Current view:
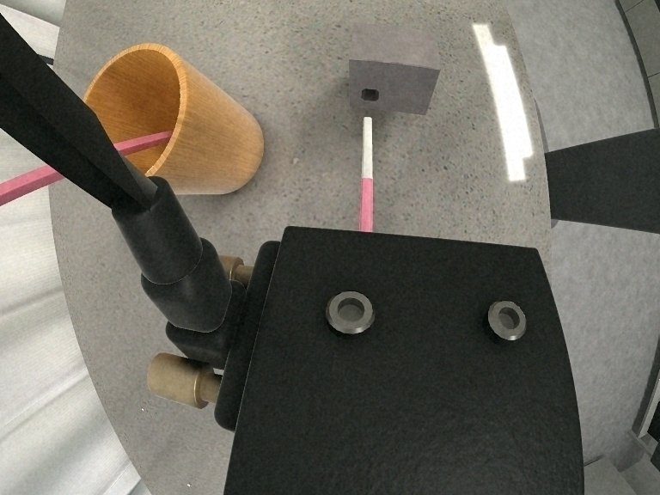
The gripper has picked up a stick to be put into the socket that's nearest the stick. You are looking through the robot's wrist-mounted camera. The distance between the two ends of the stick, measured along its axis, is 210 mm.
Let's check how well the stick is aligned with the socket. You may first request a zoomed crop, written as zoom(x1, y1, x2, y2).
zoom(310, 60, 410, 160)
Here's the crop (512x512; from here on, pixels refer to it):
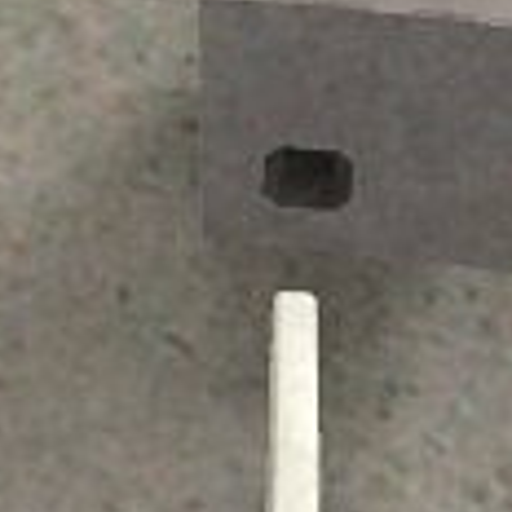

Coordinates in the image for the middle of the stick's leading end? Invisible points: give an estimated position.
(294, 299)

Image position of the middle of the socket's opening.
(307, 179)

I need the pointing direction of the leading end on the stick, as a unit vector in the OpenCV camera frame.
[0.06, -0.97, 0.24]

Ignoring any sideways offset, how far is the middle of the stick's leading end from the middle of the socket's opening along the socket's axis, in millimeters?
24.1 mm

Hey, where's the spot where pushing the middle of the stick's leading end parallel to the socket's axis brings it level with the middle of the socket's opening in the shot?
(306, 147)

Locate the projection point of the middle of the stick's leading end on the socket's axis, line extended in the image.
(294, 330)

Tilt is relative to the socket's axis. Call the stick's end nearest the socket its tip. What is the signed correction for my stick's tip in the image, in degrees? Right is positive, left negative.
4°

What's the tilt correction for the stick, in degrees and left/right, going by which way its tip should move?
4° right

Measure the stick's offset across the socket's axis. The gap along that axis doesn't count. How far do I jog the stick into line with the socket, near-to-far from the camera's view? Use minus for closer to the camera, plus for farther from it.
+5.6 mm

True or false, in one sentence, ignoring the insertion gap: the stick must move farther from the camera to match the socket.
True, it must move farther from the camera.

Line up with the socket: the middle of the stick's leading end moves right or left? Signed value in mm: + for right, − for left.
0.4
